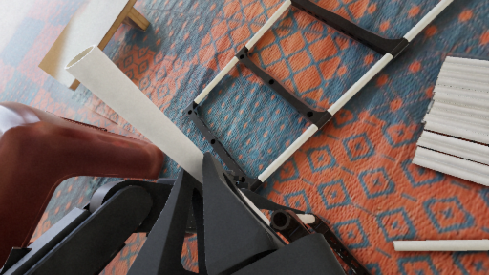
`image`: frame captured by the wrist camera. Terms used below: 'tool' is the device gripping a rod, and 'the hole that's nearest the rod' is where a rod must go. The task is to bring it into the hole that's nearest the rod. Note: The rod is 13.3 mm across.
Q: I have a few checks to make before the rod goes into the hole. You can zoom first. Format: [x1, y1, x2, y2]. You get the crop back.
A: [210, 170, 310, 270]
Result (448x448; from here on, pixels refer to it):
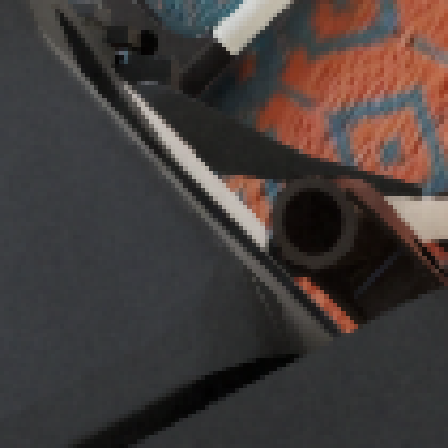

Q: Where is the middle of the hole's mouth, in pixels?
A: [312, 221]

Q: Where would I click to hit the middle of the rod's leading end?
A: [234, 243]

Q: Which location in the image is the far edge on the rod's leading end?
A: [203, 244]

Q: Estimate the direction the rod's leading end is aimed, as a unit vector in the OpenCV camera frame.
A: [0.42, 0.60, 0.68]

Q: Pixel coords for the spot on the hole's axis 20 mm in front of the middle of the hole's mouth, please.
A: [284, 221]

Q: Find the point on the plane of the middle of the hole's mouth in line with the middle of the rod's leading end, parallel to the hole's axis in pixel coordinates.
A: [275, 241]

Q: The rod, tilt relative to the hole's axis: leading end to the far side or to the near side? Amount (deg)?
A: Hard to tell from this view: somewhere between 10° to the near side and 48° to the far side. I'd look again from closer, or from another side.

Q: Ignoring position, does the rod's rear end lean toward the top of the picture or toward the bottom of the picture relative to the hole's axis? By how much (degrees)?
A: Can't tell exactly from this view: probably between 44° up and 14° down. I'd look again from closer, or from another side.

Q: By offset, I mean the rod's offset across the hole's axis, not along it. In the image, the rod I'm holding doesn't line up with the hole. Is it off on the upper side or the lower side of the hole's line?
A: lower

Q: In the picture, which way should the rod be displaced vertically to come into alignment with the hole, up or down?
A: Up

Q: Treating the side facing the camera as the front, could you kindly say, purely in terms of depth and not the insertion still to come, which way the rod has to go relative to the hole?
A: Toward the front

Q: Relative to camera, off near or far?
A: Far
